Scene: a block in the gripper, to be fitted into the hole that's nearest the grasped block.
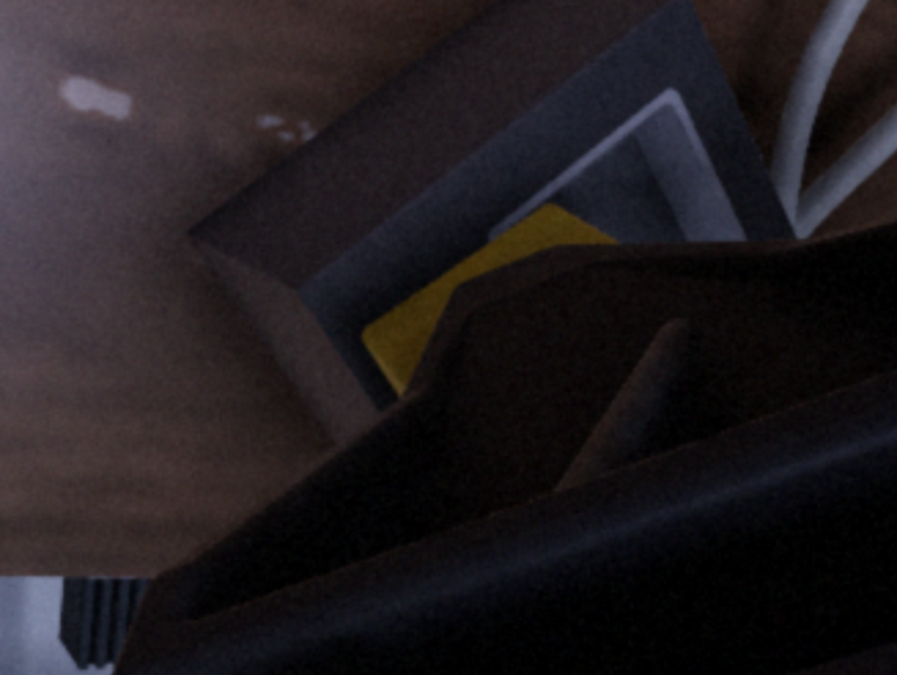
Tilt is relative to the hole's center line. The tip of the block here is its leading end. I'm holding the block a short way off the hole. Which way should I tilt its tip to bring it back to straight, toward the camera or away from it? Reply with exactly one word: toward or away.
toward
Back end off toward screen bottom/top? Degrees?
Toward screen bottom, 7°
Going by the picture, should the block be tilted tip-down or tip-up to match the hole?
tip-down
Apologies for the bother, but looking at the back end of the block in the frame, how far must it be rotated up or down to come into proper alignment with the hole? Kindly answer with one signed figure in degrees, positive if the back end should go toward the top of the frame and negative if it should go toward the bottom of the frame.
+7°
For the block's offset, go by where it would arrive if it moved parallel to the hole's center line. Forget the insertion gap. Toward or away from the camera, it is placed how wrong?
Too much toward the camera
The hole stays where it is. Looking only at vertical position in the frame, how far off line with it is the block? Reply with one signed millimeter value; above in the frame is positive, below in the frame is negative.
-15 mm
